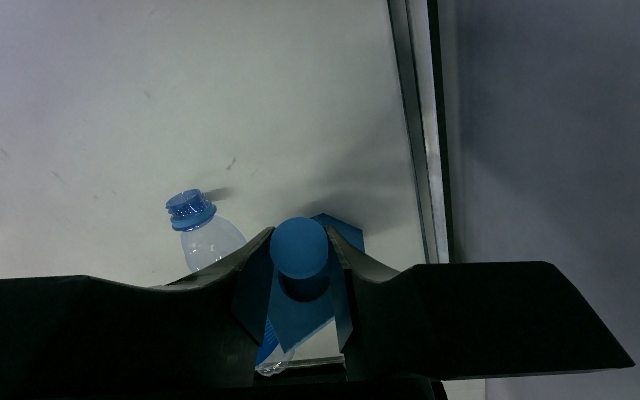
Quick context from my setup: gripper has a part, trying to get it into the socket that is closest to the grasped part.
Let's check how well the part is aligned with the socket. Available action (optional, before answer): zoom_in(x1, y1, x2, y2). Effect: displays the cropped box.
zoom_in(240, 200, 380, 340)
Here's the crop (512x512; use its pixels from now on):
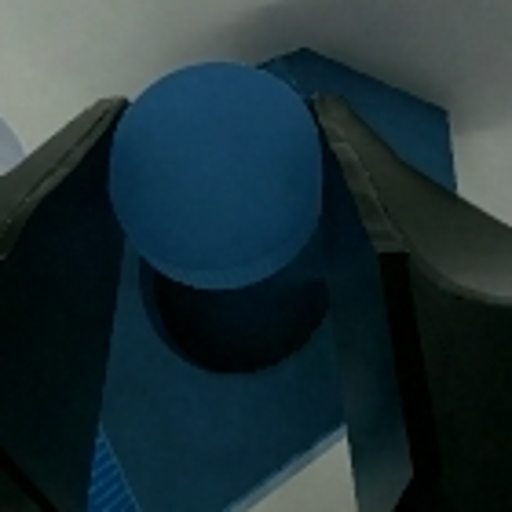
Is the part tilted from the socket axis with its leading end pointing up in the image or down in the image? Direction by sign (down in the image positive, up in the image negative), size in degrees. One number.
3
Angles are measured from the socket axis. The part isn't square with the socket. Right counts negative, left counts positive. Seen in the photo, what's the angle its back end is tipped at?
-11°
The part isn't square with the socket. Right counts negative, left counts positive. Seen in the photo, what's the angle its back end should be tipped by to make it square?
11°
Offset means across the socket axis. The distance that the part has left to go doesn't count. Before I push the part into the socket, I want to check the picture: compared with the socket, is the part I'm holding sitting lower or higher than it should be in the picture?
higher
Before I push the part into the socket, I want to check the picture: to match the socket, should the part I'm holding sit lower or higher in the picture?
lower
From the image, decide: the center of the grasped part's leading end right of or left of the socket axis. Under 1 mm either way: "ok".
Right
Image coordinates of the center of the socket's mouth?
(236,262)
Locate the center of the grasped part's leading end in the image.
(222,183)
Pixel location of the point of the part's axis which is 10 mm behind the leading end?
(215,162)
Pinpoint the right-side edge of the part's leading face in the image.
(325,183)
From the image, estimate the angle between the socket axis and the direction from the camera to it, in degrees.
18
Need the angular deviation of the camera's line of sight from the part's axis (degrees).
18
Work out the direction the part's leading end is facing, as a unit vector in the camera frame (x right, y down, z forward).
[0.03, 0.49, 0.87]
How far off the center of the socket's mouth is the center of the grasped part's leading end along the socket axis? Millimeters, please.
22 mm
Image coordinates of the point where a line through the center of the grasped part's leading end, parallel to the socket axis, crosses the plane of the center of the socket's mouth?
(257,212)
